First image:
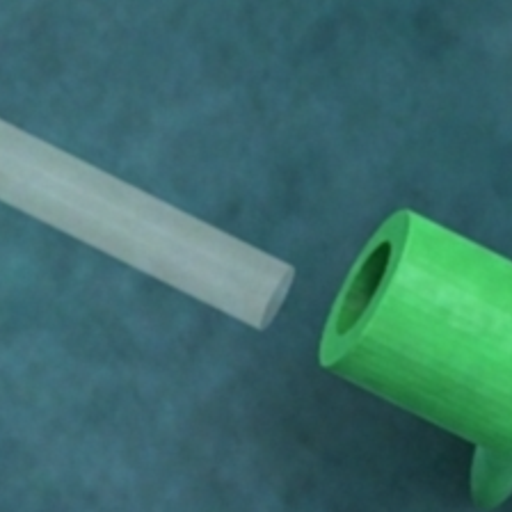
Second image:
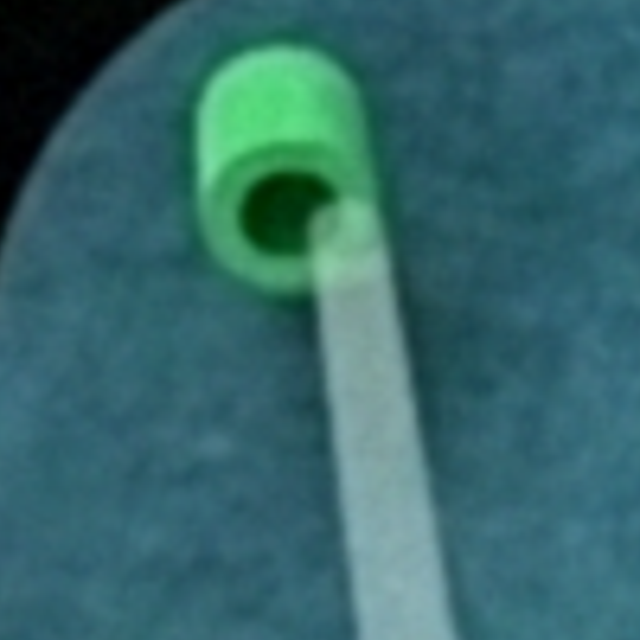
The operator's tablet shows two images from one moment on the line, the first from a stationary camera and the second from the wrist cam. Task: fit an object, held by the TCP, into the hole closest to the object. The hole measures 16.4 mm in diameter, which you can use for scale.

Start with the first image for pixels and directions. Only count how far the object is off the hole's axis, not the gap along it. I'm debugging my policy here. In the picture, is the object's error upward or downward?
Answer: Downward
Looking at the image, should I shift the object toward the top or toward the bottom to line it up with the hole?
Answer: Shift it toward the top of the image.
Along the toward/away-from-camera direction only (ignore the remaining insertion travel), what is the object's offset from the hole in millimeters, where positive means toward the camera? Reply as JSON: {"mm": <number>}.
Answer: {"mm": 5.1}
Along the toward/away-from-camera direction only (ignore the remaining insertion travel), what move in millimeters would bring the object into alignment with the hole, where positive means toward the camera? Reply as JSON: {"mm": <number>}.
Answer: {"mm": -5.1}
